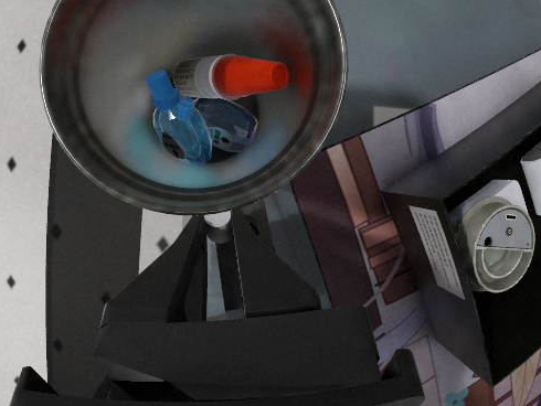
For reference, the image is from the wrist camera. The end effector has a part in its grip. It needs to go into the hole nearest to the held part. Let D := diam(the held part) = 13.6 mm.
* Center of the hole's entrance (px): (243, 228)
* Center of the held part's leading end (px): (221, 229)
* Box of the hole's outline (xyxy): [227, 214, 259, 242]
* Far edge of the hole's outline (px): (241, 214)
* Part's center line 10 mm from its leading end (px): (218, 220)
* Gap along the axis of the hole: 14 mm
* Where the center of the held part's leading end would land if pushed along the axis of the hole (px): (223, 241)

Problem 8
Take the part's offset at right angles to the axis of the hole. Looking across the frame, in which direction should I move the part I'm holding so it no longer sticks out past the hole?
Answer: To the right.

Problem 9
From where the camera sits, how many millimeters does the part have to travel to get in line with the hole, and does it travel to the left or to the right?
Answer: 10 mm, to the right

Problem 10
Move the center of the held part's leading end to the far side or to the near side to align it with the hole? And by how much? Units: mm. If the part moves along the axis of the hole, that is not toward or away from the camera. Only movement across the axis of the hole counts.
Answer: 5 mm to the far side

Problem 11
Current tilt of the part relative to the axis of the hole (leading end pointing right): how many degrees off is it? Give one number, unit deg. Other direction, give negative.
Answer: 1

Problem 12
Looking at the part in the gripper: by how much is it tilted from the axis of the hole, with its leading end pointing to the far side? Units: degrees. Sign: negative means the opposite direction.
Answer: 0
